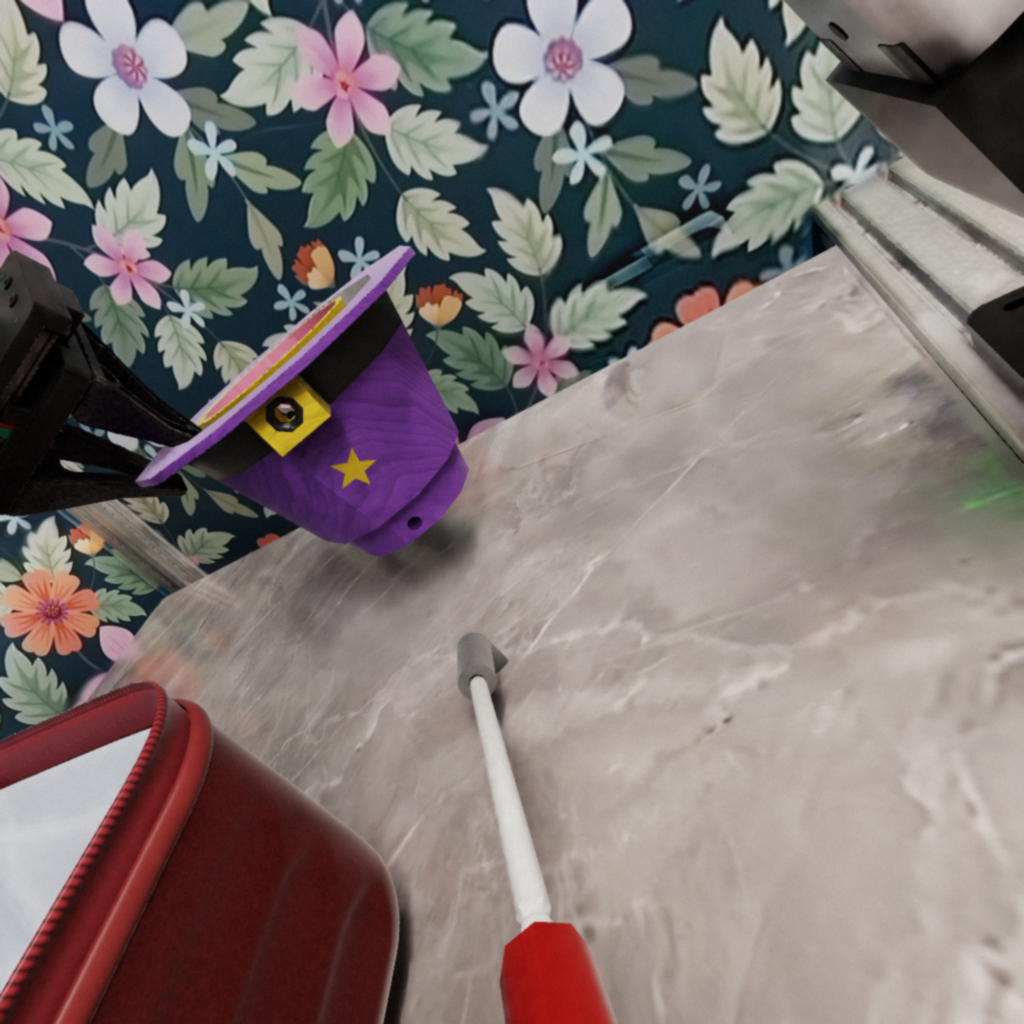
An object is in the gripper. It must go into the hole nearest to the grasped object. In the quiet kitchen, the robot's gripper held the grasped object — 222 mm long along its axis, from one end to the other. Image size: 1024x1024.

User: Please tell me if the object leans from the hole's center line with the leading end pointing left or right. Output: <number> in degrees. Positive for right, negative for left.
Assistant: -3
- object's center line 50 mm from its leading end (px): (488, 726)
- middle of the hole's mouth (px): (477, 682)
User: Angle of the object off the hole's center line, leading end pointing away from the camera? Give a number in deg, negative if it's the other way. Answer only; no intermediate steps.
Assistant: 7
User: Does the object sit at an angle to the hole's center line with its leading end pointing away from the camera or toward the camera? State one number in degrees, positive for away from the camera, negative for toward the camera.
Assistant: 7
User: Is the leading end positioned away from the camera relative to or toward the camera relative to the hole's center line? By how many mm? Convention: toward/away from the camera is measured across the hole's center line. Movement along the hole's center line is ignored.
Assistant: toward, 2.6 mm
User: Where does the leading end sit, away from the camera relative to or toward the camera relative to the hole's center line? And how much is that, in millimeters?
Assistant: toward, 2.6 mm
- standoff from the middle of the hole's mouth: 2.0 mm
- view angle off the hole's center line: 24°
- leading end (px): (476, 678)
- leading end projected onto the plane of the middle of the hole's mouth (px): (476, 676)
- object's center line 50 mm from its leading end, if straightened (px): (483, 744)
